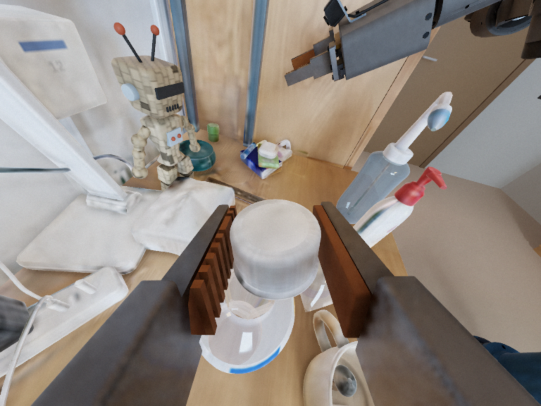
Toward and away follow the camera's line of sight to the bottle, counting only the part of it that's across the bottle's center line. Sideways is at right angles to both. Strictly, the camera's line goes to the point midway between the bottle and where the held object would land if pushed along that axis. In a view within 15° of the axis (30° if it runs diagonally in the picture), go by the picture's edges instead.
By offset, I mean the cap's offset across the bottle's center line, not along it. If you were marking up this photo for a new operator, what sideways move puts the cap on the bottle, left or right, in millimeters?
Left, 4.6 mm

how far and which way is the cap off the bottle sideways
4.6 mm right

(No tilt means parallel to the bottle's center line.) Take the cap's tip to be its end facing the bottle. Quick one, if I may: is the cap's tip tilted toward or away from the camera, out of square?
Toward

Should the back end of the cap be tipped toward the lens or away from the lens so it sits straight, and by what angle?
Toward the lens, 5°

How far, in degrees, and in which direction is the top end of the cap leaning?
15° to the left

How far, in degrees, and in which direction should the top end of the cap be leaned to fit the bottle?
15° to the right

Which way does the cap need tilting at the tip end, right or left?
Left

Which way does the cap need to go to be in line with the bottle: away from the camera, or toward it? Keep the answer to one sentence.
It needs to go toward the camera.
